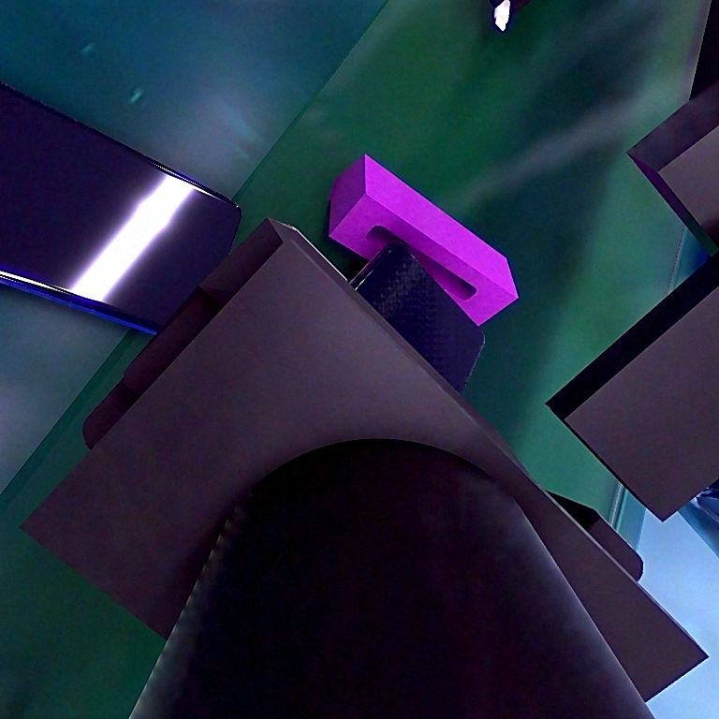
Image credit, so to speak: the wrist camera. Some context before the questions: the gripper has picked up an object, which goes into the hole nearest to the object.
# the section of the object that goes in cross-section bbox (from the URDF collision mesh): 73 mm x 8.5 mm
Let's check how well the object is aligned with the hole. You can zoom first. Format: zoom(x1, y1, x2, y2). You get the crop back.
zoom(360, 190, 570, 400)
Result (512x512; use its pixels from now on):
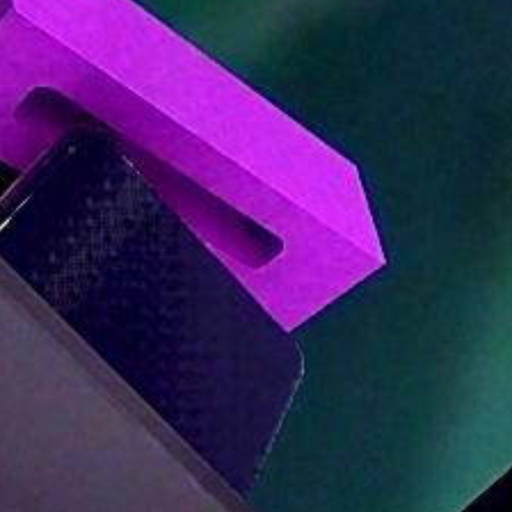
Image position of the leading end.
(190, 246)
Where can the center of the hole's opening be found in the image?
(157, 184)
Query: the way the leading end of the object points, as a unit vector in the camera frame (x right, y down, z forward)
[0.44, -0.59, 0.67]
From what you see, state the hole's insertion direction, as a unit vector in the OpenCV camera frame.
[0.00, -0.78, 0.63]
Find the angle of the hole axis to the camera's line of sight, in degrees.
40
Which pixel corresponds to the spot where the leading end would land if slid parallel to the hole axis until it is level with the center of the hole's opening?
(181, 190)
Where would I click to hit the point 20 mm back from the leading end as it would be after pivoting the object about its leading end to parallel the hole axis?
(200, 313)
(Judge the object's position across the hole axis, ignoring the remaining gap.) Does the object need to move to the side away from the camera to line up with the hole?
No
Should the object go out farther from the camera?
No
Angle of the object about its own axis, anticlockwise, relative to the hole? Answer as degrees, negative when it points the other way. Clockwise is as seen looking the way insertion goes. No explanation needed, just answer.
0
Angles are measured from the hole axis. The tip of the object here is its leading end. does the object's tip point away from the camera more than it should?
yes
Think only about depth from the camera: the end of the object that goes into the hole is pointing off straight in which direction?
Away from the camera
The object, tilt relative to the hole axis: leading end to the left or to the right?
Right
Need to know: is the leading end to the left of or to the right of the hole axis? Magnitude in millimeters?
5.1 mm right
